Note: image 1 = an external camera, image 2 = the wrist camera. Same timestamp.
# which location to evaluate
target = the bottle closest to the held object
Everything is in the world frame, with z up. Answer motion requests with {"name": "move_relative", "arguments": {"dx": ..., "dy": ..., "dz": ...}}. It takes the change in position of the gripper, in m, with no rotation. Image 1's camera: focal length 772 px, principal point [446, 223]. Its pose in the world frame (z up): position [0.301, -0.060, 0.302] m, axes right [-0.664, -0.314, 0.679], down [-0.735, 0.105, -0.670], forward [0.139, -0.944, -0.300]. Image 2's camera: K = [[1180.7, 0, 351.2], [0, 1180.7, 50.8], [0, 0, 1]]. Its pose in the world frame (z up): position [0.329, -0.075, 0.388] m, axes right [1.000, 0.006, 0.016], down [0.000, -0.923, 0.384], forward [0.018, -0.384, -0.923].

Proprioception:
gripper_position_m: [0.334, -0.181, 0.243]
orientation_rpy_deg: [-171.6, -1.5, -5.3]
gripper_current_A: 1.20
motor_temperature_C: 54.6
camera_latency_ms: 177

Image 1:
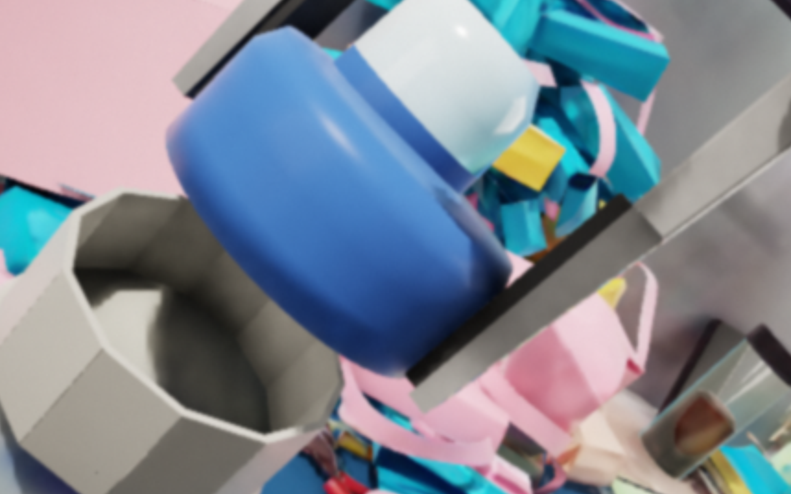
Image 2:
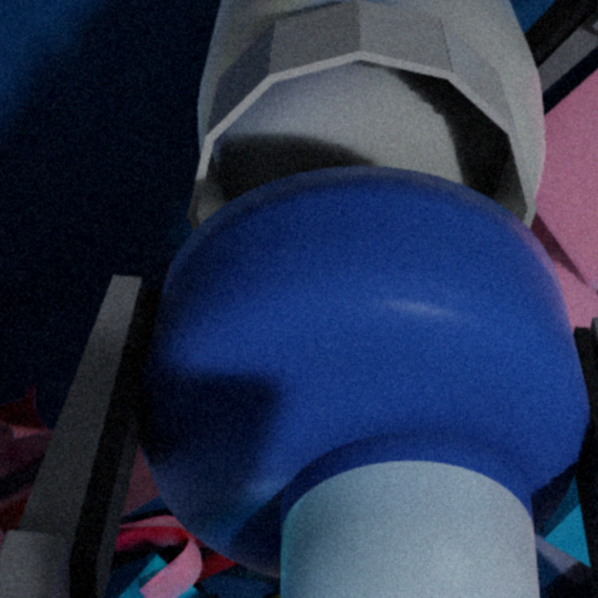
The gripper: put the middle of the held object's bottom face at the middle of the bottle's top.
{"name": "move_relative", "arguments": {"dx": 0.000, "dy": 0.011, "dz": -0.013}}
